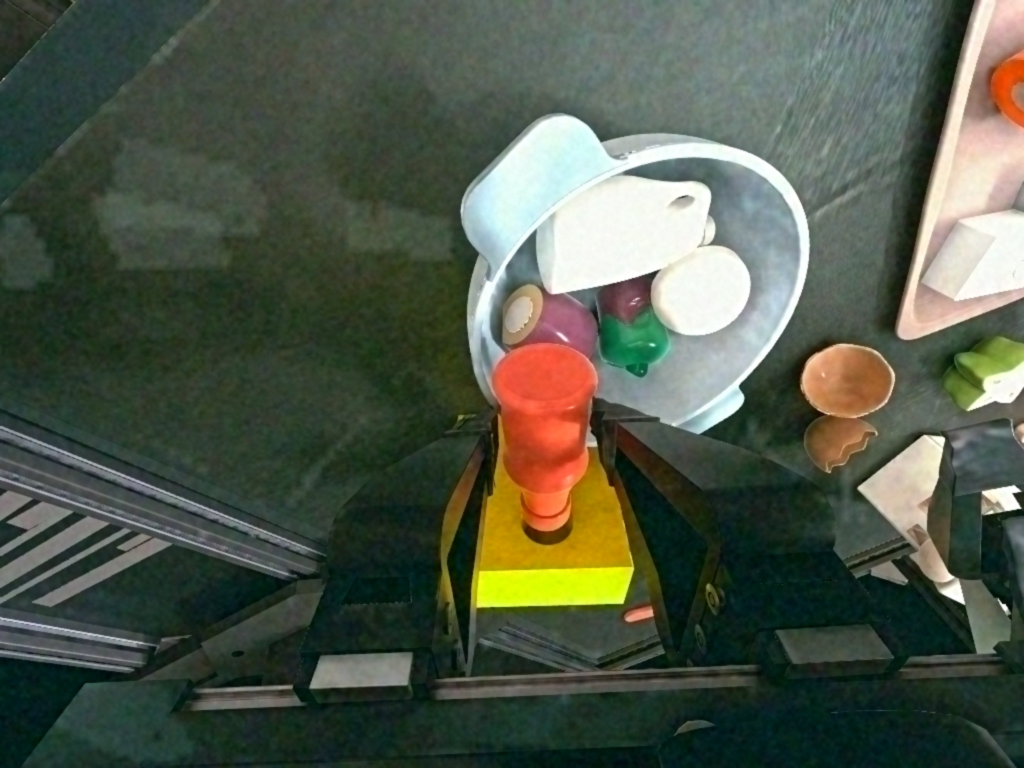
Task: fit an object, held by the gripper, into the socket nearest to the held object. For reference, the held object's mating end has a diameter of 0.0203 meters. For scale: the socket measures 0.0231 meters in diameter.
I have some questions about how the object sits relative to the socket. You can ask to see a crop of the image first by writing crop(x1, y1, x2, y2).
crop(410, 370, 640, 600)
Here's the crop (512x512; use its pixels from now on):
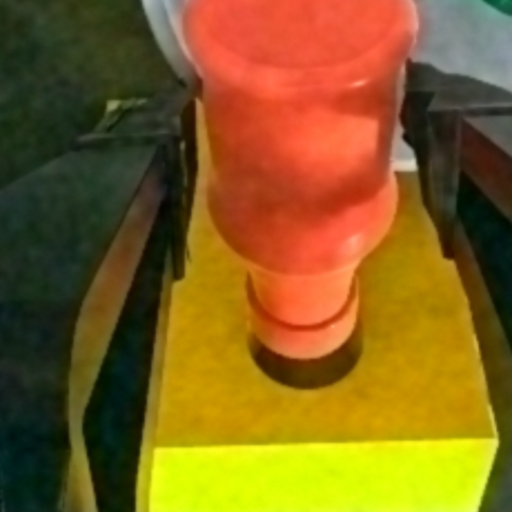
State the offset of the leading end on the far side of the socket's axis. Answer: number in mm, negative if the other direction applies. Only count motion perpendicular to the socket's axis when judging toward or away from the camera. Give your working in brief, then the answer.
Leading end at (302, 312), socket at (304, 333)
Gap along the axis ≈ 10.8 mm
Pushed straight in, it lands at (302, 342)
Its miss has a component of 8.8 px towards the camera
Scale that way ≈ 4.67 px/mm
Offset = 8.8 / 4.67 = 1.9 mm
Answer: -1.9
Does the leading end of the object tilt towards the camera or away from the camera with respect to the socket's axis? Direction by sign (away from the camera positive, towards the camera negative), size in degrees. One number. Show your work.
Leading end at (302, 312)
50 mm back along its center line: (299, 129)
If it were straight, that would be at (301, 134)
The difference has a component of 5.3 px away from the camera
At about 4.96 px/mm, that's 5.3 / 4.96 = 1.1 mm
Its back end leans asin(1.1 / 50) = 1° that way, so its leading end points towards the camera
Answer: -1
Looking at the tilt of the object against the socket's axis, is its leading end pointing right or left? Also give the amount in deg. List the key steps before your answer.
Leading end at (302, 312)
50 mm back along its center line: (299, 129)
If it were straight, that would be at (301, 134)
The difference has a component of 1.8 px left
At about 6.6 px/mm, that's 1.8 / 6.6 = 0.3 mm
Its back end leans asin(0.3 / 50) = 0° that way
Answer: 0°
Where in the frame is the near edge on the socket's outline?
(305, 389)
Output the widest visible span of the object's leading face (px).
109 px
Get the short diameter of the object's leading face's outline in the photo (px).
95 px
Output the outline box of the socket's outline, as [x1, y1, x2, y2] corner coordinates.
[246, 282, 364, 389]
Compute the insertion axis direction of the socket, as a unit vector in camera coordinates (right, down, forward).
[0.06, 0.74, 0.67]
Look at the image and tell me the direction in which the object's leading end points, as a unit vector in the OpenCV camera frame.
[0.06, 0.75, 0.66]
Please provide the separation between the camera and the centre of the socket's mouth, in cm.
19.4 cm
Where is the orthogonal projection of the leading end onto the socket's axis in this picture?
(304, 303)
